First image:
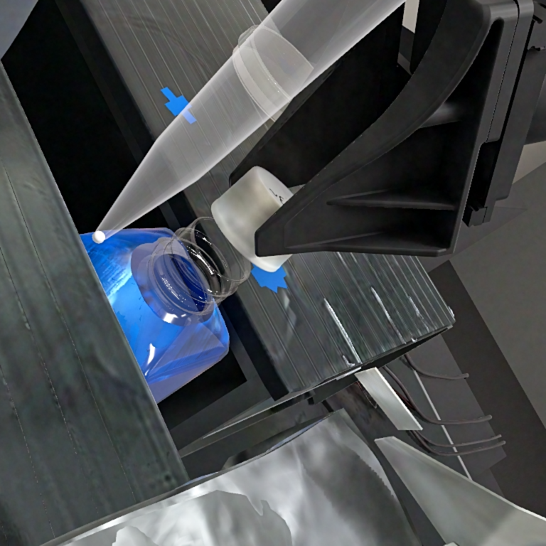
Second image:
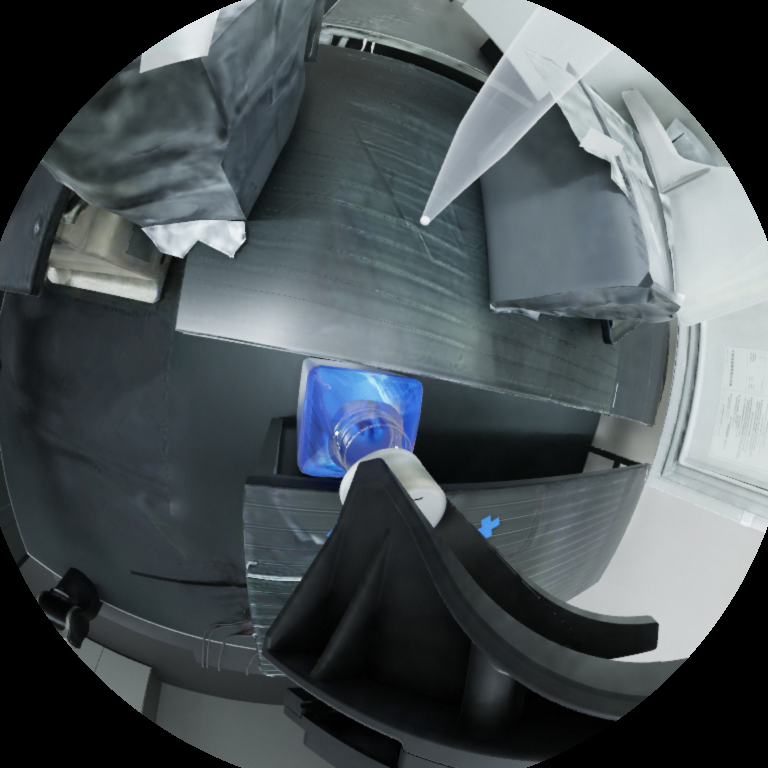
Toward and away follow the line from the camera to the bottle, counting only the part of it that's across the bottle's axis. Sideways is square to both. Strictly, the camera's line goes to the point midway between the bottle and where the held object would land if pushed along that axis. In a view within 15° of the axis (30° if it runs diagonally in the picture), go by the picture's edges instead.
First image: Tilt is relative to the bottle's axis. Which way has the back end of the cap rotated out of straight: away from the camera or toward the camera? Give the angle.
Away from the camera, 14°
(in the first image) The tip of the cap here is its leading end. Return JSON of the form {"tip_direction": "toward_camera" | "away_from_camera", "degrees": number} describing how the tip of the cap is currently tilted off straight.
{"tip_direction": "toward_camera", "degrees": 14}
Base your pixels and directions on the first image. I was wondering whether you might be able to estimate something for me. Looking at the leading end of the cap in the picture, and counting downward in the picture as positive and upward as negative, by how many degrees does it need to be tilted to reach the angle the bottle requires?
-4°
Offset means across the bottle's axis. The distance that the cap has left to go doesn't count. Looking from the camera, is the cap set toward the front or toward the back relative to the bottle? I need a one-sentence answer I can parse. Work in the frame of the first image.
It is set toward the back.
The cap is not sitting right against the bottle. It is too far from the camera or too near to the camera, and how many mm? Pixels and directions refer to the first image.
Too far from the camera, by 12 mm.
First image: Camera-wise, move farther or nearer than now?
Nearer
